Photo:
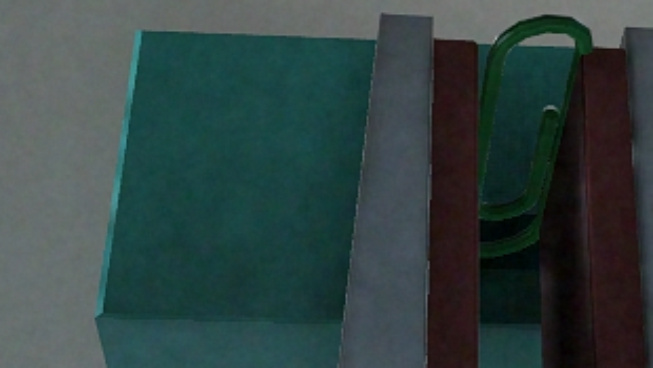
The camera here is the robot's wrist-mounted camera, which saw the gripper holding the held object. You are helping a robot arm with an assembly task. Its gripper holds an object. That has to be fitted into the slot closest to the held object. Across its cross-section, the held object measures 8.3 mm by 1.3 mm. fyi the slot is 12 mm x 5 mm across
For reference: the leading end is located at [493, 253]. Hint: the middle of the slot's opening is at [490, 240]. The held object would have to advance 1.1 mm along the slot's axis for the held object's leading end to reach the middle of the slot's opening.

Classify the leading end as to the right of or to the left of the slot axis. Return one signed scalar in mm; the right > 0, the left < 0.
0.4

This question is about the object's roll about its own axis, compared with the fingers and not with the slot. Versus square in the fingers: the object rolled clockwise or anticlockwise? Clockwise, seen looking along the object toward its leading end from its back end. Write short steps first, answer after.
Across its leading end, its midline runs from [455, 258] to [530, 248]
Square in the fingers, that would run from [454, 251] to [531, 255]
So it's rolled about 11° anticlockwise
=> Anticlockwise

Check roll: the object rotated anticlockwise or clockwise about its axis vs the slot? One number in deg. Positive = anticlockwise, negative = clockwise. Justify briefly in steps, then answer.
Across its leading end, its midline runs from [455, 258] to [530, 248]
Matched to the slot, that would run from [454, 252] to [531, 254]
So it's rolled about 11° anticlockwise
=> 11

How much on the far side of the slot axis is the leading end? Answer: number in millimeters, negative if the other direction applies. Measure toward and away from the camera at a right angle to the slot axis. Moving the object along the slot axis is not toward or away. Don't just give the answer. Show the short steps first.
Leading end at [493, 253], slot at [490, 240]
Gap along the axis ≈ 1.1 mm
Pushed straight in, it lands at [491, 260]
Its miss has a component of 19.4 px nearer to the camera
Scale that way ≈ 11.22 px/mm
Offset = 19.4 / 11.22 = 1.7 mm
=> -1.7

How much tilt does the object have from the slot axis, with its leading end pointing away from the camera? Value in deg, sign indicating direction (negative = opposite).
-1

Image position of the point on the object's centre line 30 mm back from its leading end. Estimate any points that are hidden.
[538, 19]

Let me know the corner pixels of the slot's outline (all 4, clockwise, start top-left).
[415, 210], [564, 215], [567, 271], [414, 266]

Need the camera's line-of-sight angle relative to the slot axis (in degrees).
29 degrees
